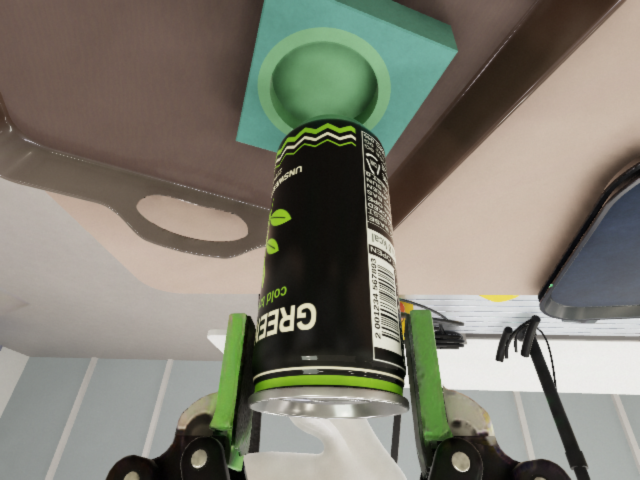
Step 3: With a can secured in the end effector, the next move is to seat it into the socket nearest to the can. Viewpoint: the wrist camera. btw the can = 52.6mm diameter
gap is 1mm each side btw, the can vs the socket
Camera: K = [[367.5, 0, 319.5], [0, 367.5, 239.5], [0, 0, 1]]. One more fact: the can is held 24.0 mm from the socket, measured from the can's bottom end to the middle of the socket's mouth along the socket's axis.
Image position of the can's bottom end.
(330, 148)

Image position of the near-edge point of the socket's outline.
(326, 41)

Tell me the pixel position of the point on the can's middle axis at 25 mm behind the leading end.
(330, 187)

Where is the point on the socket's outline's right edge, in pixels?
(377, 98)

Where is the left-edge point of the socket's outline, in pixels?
(269, 92)

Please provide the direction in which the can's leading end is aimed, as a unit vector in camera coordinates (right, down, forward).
[0.02, -0.85, 0.52]

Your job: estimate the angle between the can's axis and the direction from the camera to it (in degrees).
44

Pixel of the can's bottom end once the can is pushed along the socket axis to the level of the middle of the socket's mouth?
(332, 117)

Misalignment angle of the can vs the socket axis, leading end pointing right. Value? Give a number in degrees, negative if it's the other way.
-1

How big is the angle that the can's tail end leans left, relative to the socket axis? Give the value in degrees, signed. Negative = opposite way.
-1

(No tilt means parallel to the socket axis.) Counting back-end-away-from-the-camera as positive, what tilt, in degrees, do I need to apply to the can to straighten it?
-2 degrees

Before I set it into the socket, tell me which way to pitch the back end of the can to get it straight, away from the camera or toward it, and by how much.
Toward the camera by 2°

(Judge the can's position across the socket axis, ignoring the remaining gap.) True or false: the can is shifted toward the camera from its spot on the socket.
False
